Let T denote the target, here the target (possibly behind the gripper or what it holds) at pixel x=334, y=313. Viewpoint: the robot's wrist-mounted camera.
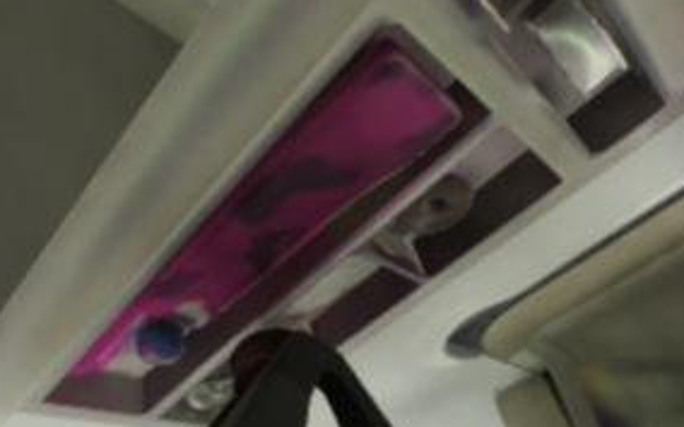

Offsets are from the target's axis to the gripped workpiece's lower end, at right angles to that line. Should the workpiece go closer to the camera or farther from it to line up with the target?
Farther
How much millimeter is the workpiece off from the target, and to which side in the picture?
20 mm to the left
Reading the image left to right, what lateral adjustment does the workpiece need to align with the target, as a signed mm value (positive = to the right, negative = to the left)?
+20 mm
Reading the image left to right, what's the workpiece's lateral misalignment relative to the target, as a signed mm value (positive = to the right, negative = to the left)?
-20 mm
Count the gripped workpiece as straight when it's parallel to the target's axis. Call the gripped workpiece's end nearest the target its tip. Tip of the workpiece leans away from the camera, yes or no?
Yes
